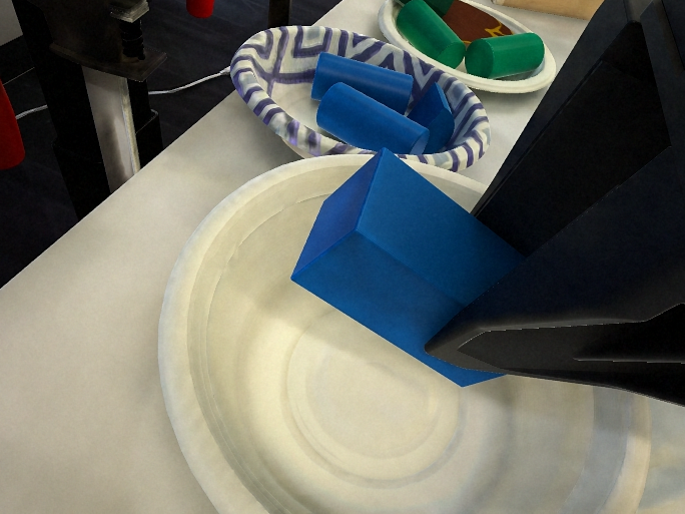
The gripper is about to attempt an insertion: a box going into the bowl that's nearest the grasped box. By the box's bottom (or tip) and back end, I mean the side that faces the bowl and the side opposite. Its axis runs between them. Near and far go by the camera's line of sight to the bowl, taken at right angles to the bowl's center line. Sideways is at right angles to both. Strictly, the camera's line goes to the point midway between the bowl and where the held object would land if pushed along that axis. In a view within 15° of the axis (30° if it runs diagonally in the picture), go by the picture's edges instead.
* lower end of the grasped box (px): (392, 294)
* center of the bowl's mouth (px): (417, 316)
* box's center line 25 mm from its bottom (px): (454, 260)
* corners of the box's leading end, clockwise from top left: (323, 201), (471, 305), (462, 388), (288, 279)
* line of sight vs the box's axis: 45°
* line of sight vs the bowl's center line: 36°
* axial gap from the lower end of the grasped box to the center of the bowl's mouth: 16 mm
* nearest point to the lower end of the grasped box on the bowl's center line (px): (433, 289)
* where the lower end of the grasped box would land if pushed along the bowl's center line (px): (378, 321)
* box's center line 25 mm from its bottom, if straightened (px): (418, 240)
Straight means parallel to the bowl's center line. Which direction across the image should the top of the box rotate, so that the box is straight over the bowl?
Left
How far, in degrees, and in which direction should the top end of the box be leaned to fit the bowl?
24° to the left
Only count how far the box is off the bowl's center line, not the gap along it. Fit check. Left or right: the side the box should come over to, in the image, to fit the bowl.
Right
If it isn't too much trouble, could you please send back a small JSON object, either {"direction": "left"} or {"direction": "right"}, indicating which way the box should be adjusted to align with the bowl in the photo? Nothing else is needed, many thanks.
{"direction": "right"}
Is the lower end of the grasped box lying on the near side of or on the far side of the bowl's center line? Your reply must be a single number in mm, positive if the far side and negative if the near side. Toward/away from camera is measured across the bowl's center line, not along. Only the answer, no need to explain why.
-9
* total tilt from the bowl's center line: 24°
